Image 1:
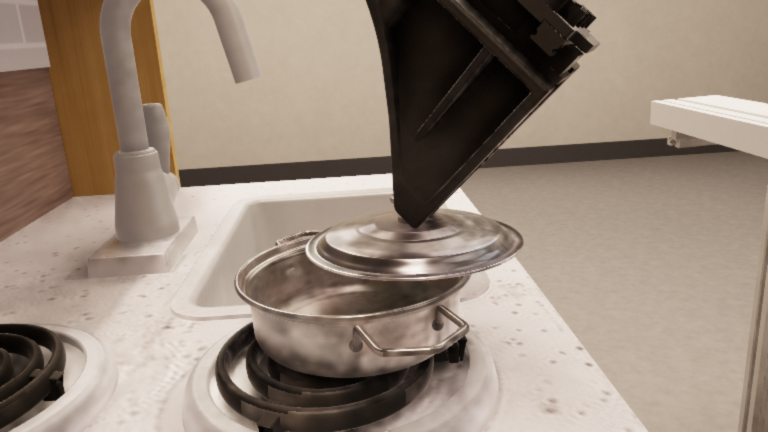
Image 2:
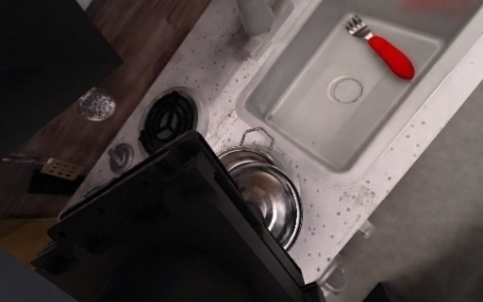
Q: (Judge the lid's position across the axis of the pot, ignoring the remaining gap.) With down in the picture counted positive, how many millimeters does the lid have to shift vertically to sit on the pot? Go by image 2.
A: -14.9 mm

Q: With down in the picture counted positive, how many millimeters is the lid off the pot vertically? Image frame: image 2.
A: 14.9 mm

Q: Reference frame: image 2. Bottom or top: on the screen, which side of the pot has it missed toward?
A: bottom

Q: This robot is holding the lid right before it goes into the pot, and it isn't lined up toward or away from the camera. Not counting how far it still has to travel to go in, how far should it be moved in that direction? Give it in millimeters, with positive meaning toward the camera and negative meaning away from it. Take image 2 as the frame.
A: -21.2 mm

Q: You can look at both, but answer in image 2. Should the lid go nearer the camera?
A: No

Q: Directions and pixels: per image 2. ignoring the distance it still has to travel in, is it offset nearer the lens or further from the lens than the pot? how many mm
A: nearer the lens, 21.2 mm
